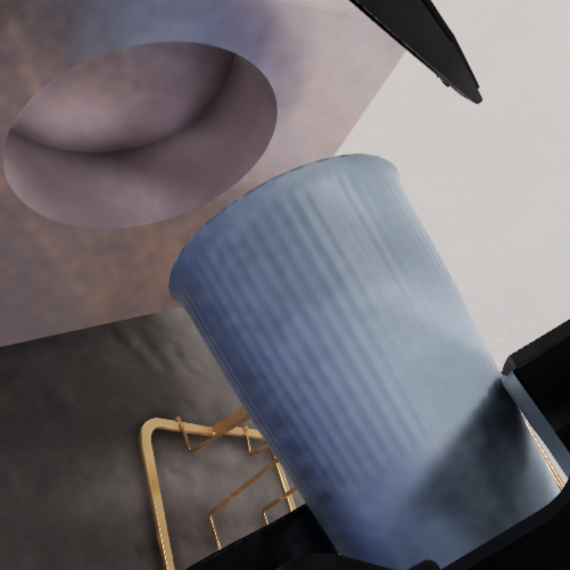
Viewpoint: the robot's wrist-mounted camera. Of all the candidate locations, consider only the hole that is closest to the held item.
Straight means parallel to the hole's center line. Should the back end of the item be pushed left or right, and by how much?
Left, 2°
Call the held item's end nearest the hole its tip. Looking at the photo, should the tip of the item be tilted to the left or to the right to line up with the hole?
To the right.
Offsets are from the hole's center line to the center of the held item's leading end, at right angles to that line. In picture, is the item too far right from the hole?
Yes
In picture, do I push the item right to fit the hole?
No
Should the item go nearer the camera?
Yes
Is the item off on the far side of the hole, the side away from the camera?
Yes
